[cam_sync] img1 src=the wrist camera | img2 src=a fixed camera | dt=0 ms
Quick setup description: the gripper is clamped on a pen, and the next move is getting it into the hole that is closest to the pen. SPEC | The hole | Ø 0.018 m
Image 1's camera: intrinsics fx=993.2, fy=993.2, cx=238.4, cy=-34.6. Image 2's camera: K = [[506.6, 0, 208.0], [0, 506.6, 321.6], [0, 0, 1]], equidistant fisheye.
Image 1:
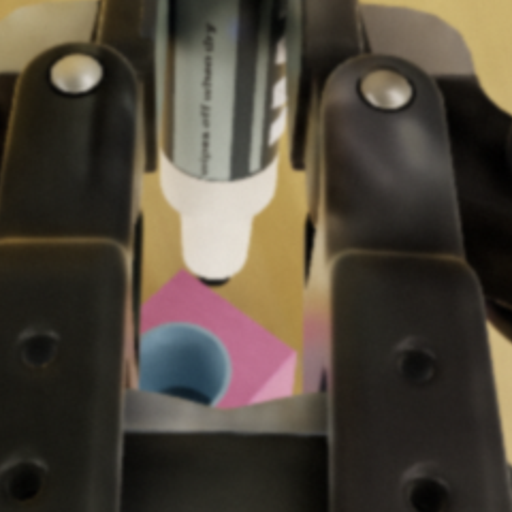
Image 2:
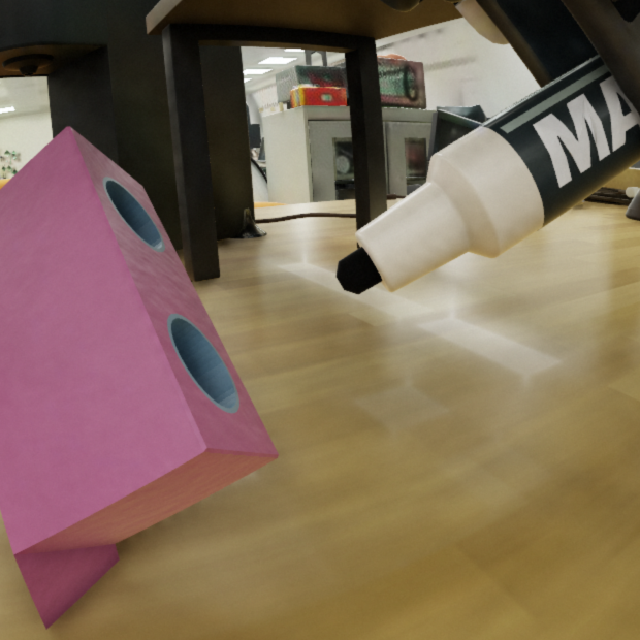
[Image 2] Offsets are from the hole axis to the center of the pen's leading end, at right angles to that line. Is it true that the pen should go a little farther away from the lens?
Yes
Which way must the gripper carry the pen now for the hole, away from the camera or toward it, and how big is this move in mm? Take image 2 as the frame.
Away from the camera, 6 mm.
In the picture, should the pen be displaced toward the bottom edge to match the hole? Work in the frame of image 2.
No
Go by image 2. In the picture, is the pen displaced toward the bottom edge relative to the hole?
Yes
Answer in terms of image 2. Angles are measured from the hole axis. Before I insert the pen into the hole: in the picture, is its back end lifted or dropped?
Dropped
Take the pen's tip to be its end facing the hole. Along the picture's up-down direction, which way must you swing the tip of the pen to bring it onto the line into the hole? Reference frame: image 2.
Downward
